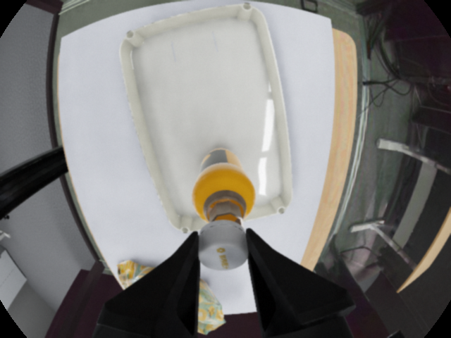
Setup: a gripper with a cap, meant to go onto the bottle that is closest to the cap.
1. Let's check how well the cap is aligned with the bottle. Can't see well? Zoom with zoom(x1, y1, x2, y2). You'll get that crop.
zoom(150, 190, 250, 290)
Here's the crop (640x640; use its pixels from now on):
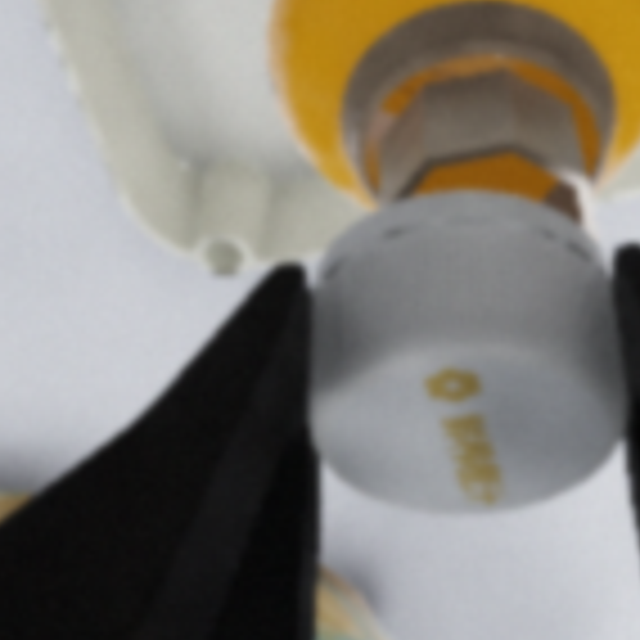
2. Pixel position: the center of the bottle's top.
(490,233)
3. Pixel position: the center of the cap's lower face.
(461,293)
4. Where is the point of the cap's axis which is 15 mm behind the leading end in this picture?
(468,408)
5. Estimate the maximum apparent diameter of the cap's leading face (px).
298 px
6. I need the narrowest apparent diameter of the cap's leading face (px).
191 px
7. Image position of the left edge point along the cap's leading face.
(314,301)
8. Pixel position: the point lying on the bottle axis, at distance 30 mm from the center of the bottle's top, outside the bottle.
(511,428)
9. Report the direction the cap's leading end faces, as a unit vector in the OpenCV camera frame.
[-0.05, -0.46, 0.88]
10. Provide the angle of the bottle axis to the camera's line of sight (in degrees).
39 degrees
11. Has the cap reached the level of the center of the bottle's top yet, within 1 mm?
No
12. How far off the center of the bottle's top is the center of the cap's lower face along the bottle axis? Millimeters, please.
12 mm
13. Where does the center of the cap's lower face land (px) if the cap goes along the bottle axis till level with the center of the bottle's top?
(457,223)
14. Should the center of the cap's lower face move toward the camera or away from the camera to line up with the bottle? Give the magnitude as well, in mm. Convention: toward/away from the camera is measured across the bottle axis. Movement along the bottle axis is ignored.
Away, 2 mm
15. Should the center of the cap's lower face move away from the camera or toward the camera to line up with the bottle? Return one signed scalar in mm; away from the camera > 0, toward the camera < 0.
2
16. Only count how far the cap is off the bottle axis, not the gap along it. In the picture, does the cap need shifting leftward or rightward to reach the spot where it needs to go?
It needs shifting rightward.
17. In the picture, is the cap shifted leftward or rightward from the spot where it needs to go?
It's shifted leftward.
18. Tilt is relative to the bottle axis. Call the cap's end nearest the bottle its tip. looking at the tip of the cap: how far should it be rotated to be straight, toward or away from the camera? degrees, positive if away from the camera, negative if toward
+7°
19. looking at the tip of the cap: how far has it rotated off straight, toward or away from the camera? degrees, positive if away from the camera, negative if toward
-7°
